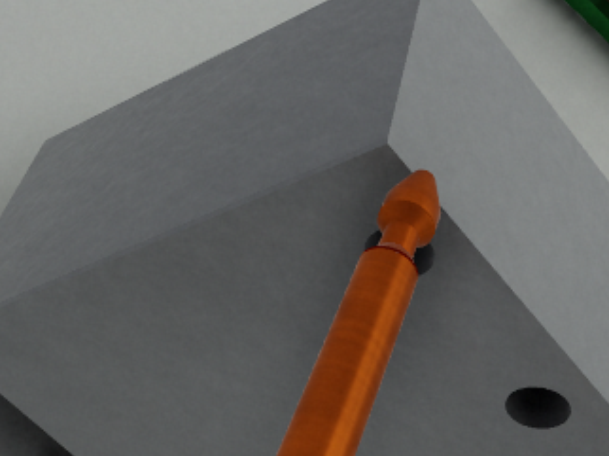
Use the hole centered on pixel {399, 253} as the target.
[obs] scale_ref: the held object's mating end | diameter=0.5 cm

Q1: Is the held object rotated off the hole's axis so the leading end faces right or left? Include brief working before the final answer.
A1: Leading end at (424, 177)
20 mm back along its center line: (356, 351)
If it were straight, that would be at (388, 367)
The difference has a component of 34.3 px left
At about 13.46 px/mm, that's 34.3 / 13.46 = 2.5 mm
Its tail end leans asin(2.5 / 20) = 7° that way, so its leading end points right
Answer: Right

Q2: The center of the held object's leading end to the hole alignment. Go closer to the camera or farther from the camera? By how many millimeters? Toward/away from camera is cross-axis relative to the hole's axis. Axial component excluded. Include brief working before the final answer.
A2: Leading end at (424, 177), hole at (399, 253)
Gap along the axis ≈ 1.6 mm
Pushed straight in, it lands at (426, 164)
Its miss has a component of 92.4 px closer to the camera
Scale that way ≈ 7.63 px/mm
Offset = 92.4 / 7.63 = 12.1 mm
Answer: Farther, 12.1 mm

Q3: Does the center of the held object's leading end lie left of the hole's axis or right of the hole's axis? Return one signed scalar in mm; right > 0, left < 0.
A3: 0.9

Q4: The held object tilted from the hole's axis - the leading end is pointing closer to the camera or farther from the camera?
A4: Farther
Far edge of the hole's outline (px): (395, 276)
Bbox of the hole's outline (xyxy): [364, 227, 434, 277]
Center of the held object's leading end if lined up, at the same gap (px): (396, 266)
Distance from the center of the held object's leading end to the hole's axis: 12.1 mm
